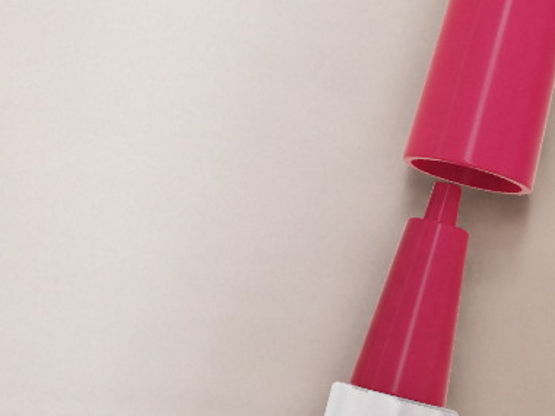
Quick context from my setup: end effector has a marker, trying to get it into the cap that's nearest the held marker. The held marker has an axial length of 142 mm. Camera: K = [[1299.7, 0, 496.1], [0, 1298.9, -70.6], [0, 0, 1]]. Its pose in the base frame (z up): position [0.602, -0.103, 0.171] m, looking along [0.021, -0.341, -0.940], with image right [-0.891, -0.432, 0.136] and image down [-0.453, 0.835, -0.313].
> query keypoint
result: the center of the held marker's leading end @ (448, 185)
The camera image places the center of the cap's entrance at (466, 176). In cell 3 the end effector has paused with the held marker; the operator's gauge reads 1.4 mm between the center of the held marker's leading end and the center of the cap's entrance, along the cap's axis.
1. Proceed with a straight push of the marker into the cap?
Yes. It's lined up and straight, so push it straight in.
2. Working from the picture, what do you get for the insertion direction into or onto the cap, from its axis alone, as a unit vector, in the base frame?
[0.21, -0.98, 0.00]
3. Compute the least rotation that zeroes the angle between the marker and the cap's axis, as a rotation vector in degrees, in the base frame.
[0, 0, -1]
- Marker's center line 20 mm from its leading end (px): (408, 348)
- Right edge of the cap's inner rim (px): (522, 190)
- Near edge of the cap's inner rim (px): (469, 167)
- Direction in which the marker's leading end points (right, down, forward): [0.23, -0.91, 0.34]
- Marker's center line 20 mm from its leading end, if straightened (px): (407, 348)
